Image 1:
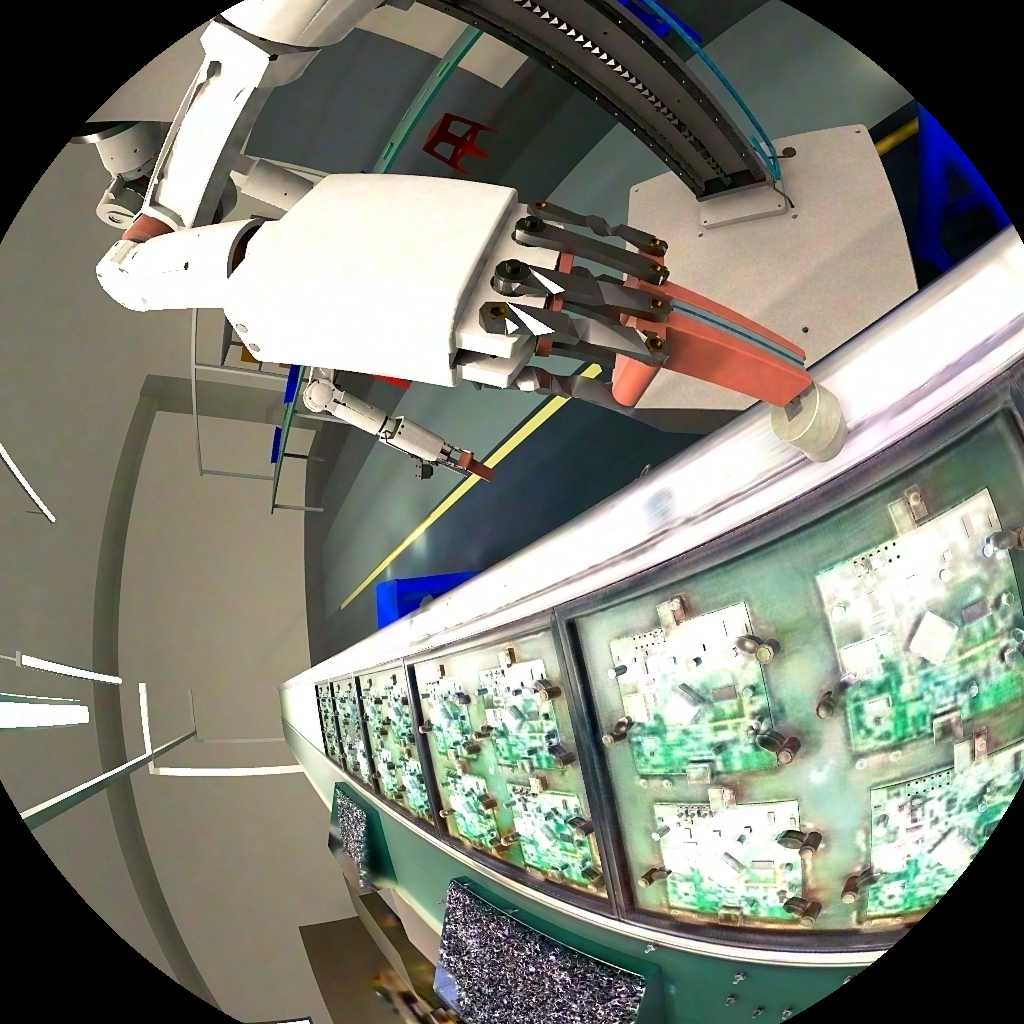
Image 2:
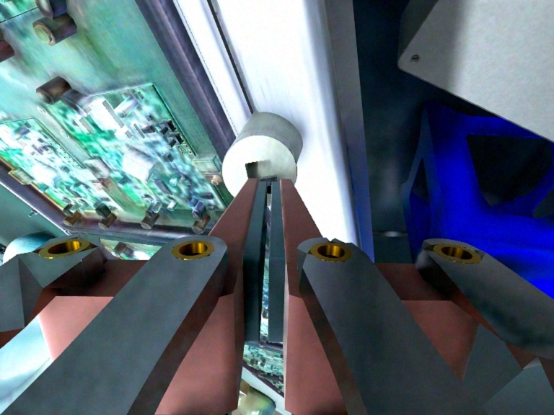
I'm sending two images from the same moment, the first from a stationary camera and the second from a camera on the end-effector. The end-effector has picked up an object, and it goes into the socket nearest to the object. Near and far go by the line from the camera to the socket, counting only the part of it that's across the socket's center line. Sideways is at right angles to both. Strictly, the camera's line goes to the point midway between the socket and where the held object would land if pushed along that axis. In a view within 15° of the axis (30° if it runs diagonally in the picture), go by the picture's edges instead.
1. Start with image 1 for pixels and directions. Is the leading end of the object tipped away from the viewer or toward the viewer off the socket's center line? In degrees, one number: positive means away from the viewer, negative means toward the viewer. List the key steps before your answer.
Leading end at (795, 395)
10 mm back along its center line: (778, 385)
If it were straight, that would be at (778, 385)
The difference has a component of 0.3 px away from the viewer
At about 1.37 px/mm, that's 0.3 / 1.37 = 0.2 mm
Its rear end leans asin(0.2 / 10) = 1° that way, so its leading end points toward the viewer
Final answer: -1
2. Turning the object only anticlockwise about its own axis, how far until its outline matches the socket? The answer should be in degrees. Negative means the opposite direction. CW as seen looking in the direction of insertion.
1
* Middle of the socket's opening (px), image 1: (793, 407)
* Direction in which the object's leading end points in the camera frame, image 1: [0.97, 0.25, 0.06]
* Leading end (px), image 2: (269, 181)
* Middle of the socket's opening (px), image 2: (259, 173)
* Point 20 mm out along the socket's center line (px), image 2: (256, 189)
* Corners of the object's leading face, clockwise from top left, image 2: (260, 176), (276, 174), (278, 186), (263, 189)
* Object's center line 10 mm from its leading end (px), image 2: (269, 189)
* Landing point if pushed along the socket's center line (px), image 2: (269, 180)
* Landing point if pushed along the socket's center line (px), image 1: (796, 396)
